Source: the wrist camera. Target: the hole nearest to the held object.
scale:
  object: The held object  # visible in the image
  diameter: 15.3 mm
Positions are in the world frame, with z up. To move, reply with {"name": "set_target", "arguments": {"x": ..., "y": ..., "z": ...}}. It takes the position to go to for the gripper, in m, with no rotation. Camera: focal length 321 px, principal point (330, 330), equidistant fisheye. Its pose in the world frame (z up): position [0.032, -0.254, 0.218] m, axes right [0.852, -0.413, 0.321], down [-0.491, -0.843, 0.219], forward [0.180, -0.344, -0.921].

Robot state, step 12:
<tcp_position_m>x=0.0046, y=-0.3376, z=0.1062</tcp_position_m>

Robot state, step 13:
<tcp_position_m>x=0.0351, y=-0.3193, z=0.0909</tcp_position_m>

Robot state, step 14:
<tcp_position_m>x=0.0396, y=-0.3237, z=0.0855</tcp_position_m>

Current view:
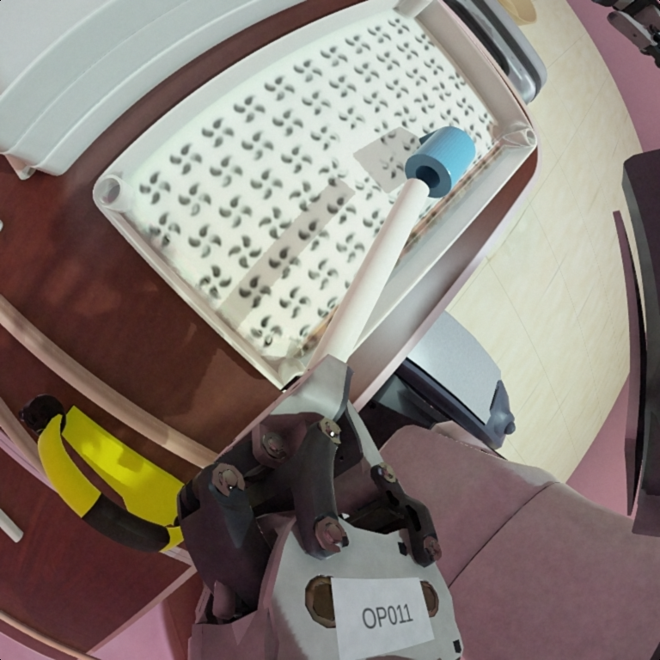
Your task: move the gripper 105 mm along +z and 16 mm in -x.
{"name": "set_target", "arguments": {"x": 0.0236, "y": -0.3237, "z": 0.1905}}
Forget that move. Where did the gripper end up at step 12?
x=0.0046, y=-0.3376, z=0.1062
